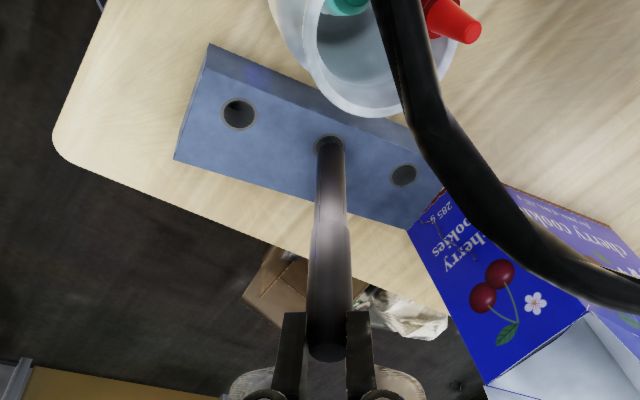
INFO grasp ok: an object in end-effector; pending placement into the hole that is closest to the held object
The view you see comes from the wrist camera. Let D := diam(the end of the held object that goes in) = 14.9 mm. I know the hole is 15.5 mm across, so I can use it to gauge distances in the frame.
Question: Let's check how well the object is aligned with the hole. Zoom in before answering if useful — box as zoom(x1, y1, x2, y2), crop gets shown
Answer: zoom(300, 120, 400, 220)
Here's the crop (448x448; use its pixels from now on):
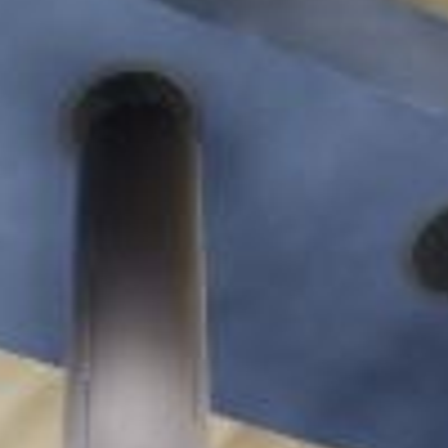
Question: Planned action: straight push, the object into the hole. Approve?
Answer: No. Swing the object's tail end 9 deg right and 3 deg to the far side, pivoting on its leading end. Then push it straight in.
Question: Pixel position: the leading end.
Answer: (138, 149)
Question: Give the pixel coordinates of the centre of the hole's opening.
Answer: (131, 124)
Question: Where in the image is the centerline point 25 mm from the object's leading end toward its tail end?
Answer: (137, 270)
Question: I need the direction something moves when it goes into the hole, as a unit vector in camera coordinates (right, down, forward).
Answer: [-0.15, -0.63, 0.76]
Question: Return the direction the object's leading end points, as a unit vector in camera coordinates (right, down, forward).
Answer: [0.02, -0.63, 0.78]
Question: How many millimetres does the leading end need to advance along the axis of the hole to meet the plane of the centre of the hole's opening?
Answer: 5.5 mm
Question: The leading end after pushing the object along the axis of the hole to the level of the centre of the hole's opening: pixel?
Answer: (130, 125)
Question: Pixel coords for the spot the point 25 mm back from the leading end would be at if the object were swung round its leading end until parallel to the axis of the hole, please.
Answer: (175, 271)
